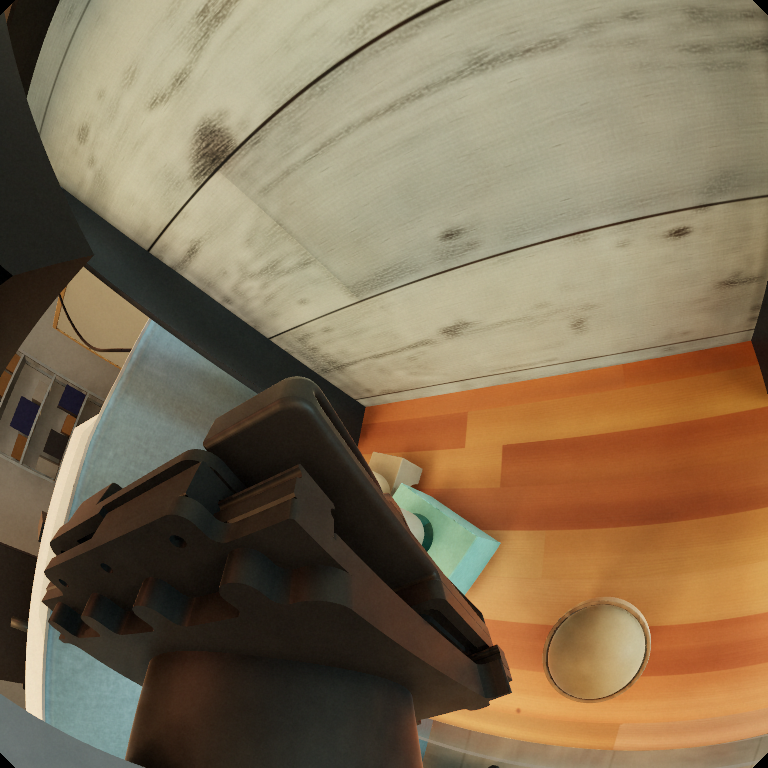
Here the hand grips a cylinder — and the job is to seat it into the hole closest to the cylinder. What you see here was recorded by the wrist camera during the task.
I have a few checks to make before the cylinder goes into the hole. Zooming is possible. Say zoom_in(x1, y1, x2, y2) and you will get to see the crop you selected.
zoom_in(340, 480, 440, 580)
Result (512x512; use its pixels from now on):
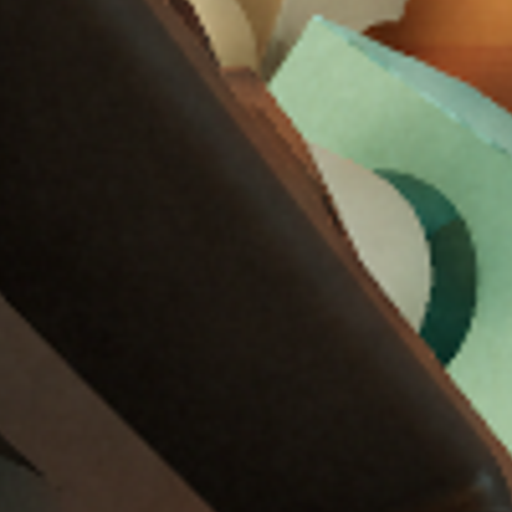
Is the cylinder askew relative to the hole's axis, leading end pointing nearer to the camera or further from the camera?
further
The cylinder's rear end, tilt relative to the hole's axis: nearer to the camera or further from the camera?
nearer
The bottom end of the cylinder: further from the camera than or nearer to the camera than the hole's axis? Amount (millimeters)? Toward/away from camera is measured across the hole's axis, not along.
further, 2.8 mm
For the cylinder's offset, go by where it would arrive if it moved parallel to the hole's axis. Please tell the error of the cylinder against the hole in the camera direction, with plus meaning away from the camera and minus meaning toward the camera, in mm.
+2.8 mm
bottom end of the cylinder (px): [311, 278]
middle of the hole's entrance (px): [368, 289]
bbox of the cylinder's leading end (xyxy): [195, 158, 432, 399]
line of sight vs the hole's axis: 33 deg
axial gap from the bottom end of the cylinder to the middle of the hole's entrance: 8.0 mm
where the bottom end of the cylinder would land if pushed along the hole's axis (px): [348, 287]
